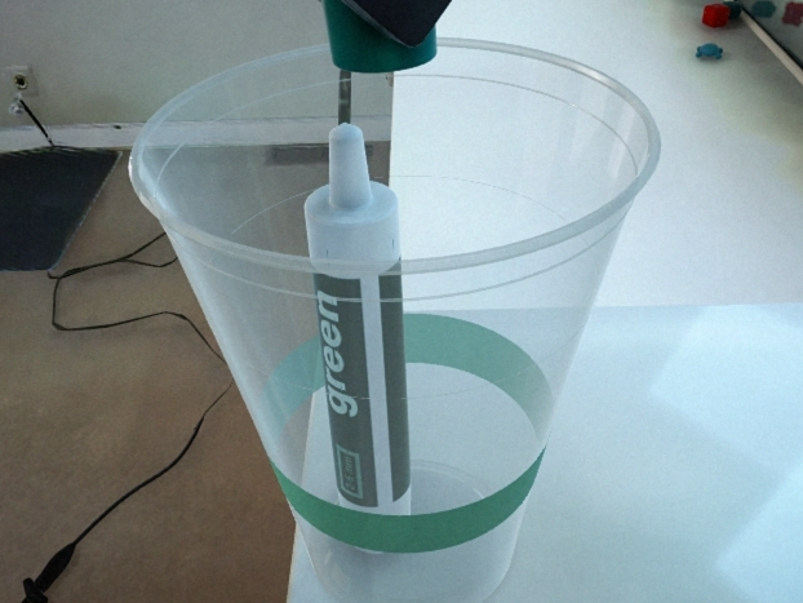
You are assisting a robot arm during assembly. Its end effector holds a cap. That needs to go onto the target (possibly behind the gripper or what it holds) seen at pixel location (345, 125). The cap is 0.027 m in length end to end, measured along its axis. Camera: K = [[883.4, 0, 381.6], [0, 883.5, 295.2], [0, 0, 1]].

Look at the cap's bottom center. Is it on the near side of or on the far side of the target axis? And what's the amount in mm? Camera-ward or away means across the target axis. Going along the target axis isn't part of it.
2.6 mm to the near side

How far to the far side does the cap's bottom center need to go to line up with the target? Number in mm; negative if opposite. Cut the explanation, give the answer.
+2.6

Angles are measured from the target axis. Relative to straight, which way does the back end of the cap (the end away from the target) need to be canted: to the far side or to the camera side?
Camera side

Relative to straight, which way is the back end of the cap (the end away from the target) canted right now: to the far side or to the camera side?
Far side

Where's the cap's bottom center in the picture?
(384, 59)

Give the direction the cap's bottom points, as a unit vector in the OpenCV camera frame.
[0.11, 0.84, 0.53]

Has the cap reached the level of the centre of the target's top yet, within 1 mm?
no

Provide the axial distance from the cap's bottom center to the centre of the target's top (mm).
12.7

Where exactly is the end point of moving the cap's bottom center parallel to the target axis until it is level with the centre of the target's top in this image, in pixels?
(387, 128)

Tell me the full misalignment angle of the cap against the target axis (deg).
5
